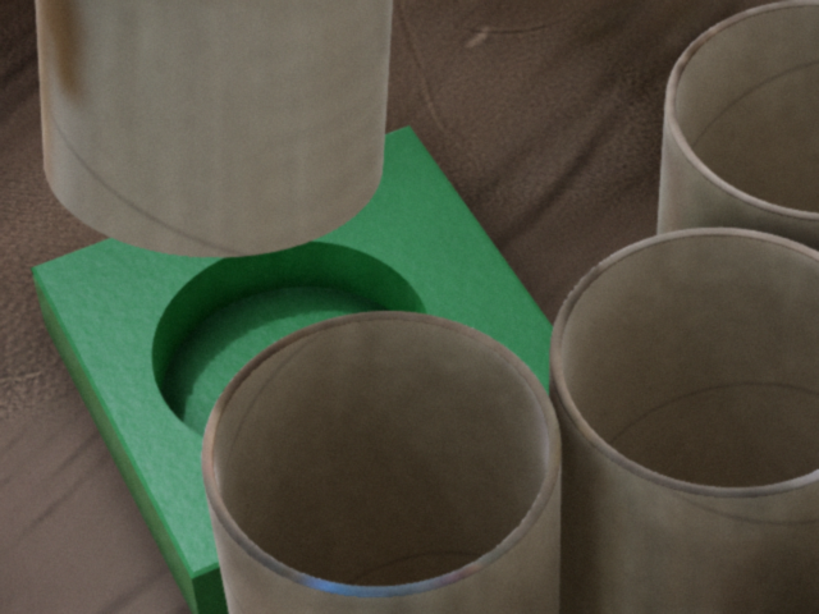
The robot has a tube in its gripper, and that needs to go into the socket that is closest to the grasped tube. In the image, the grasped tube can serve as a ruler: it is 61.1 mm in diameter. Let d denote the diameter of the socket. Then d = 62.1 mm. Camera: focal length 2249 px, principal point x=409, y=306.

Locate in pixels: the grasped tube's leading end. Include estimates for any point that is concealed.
x=214, y=156

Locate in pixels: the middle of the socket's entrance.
x=291, y=344

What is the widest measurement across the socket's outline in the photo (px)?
281 px

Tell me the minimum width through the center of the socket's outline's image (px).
214 px

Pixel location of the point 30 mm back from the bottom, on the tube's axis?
x=215, y=13

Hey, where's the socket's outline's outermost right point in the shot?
x=430, y=325

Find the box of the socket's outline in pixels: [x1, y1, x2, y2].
[152, 240, 432, 457]

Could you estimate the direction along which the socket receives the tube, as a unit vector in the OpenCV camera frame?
[0.04, 0.65, 0.76]

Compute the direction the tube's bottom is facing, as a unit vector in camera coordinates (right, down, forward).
[-0.06, 0.79, 0.61]

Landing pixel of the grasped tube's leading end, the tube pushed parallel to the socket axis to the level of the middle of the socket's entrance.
x=260, y=460

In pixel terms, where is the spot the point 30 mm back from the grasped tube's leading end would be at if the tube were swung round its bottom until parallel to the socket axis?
x=195, y=33

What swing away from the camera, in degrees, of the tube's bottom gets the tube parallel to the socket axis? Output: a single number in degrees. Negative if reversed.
+11

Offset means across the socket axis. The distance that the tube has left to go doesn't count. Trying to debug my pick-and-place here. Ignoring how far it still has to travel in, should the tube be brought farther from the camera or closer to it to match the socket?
Farther

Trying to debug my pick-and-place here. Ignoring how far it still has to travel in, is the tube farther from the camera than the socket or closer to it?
Closer

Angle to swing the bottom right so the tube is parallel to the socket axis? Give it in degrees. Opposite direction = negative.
+7

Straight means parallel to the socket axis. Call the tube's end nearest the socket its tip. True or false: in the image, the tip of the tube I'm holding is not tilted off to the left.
False

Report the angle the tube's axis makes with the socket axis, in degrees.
13 degrees
